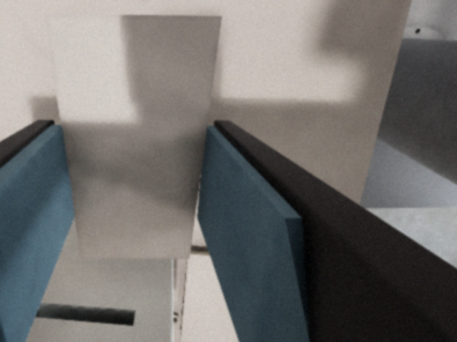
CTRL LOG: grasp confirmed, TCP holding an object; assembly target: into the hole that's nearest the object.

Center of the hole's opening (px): (81,313)
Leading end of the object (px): (135,255)
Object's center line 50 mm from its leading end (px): (134,115)
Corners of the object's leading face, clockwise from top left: (82,253), (188,252), (189,258), (80,258)
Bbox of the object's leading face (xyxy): [80, 252, 189, 258]
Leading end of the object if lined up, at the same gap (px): (70,266)
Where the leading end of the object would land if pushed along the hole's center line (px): (139,302)
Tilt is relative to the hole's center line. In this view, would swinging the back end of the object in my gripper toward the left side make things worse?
No
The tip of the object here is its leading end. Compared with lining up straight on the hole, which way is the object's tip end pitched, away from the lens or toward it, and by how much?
Away from the lens, 3°
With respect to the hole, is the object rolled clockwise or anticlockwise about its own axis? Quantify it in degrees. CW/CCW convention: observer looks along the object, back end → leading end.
Anticlockwise, 7°
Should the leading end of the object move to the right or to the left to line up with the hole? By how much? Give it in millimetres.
Left, 21.2 mm
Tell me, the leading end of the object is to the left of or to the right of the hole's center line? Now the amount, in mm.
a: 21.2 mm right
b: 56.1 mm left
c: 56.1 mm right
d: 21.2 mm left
a
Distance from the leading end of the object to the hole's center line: 21.4 mm
